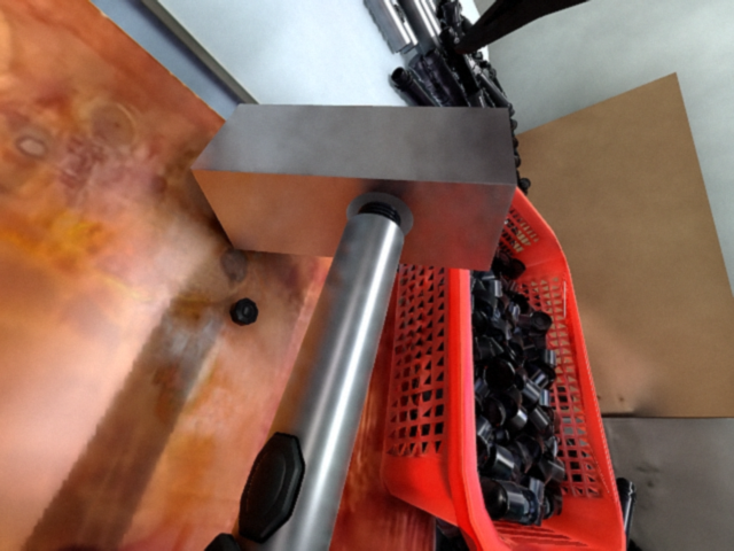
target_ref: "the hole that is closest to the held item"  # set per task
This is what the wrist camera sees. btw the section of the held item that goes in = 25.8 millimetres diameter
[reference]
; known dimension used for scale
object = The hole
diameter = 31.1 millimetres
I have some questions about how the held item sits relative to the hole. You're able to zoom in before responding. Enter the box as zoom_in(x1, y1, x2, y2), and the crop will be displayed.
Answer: zoom_in(200, 80, 490, 370)
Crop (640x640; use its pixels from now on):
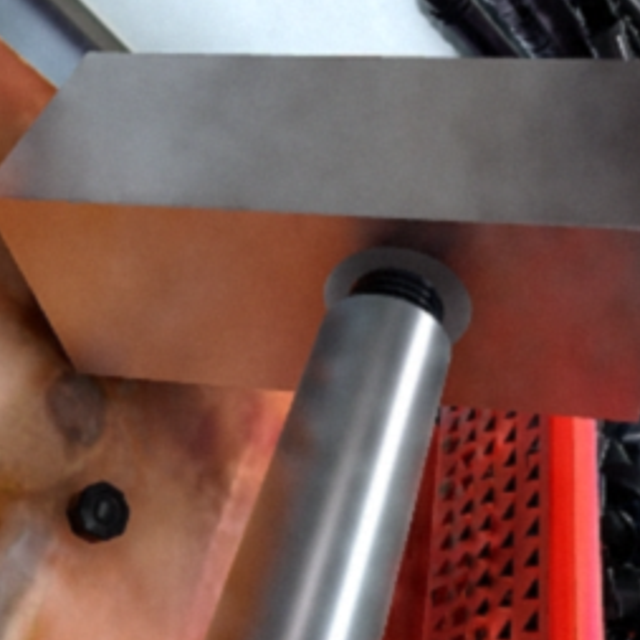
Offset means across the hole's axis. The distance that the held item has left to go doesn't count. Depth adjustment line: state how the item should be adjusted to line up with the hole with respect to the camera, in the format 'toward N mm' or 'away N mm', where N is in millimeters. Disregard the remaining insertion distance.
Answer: away 5.1 mm
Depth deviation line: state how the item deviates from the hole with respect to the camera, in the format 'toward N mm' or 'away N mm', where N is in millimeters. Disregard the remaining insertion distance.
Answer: toward 5.1 mm
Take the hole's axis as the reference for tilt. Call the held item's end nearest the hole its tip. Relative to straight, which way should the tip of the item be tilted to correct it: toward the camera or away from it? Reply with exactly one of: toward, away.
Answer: away
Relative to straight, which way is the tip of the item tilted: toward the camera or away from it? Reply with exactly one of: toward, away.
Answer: toward
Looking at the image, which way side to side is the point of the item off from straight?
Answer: Right
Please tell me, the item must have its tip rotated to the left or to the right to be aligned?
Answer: To the left.
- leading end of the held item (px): (398, 298)
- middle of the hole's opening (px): (396, 306)
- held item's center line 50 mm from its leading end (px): (332, 515)
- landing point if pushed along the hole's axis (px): (400, 288)
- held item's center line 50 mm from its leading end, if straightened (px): (352, 510)
